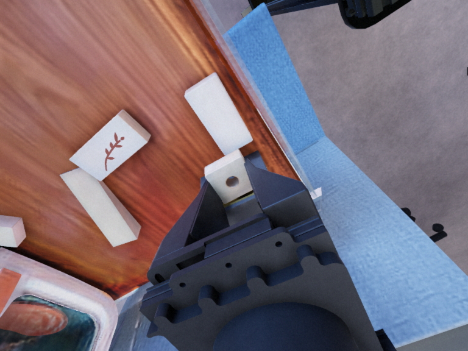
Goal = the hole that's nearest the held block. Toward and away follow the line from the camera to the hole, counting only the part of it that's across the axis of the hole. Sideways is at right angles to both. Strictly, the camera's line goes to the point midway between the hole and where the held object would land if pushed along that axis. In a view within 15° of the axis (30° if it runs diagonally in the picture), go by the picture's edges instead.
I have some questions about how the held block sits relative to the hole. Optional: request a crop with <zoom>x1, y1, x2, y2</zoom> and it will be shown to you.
<zoom>210, 140, 310, 240</zoom>
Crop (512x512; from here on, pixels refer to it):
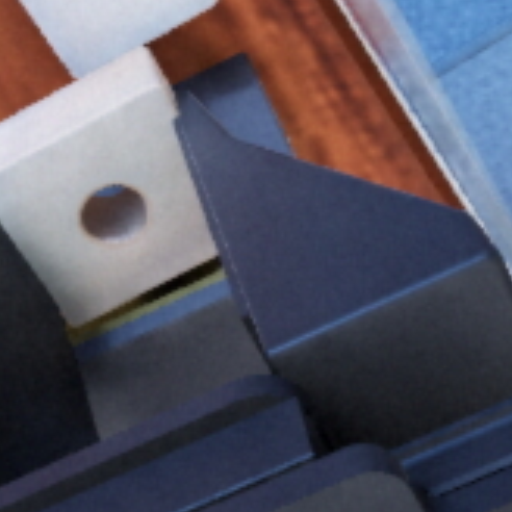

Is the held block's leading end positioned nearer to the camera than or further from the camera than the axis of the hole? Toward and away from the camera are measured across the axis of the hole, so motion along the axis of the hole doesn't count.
nearer

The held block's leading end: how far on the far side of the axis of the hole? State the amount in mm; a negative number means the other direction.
-2.9

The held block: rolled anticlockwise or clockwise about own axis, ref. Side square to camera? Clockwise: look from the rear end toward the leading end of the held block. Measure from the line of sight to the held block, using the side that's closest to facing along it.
clockwise

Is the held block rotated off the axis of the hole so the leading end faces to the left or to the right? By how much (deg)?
right, 0.5°

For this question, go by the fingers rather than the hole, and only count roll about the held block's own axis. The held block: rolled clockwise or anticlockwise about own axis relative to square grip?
anticlockwise

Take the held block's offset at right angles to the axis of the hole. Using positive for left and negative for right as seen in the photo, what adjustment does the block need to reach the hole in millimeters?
+6.9 mm

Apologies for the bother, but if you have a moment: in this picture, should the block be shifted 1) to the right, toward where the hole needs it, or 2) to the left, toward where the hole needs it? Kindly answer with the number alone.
2

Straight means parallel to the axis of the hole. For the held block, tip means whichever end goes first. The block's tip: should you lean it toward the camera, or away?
away

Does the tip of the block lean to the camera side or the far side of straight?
It leans to the camera side, by 4.6°.
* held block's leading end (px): (153,260)
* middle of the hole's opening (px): (114,280)
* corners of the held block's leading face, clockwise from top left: (64,278), (230,192), (251,240), (72,332)
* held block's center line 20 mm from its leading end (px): (92,163)
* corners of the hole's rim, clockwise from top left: (21,289), (198,206), (218,271), (26,359)
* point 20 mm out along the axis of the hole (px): (56,191)
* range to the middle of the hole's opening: 17.9 cm
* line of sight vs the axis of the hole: 53.1°
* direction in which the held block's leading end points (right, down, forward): [0.47, 0.75, 0.47]
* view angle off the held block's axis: 57.5°
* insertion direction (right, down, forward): [0.43, 0.72, 0.54]
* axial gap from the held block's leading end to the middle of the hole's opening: 1.5 mm
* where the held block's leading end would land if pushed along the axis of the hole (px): (157,266)
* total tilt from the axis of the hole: 4.7°
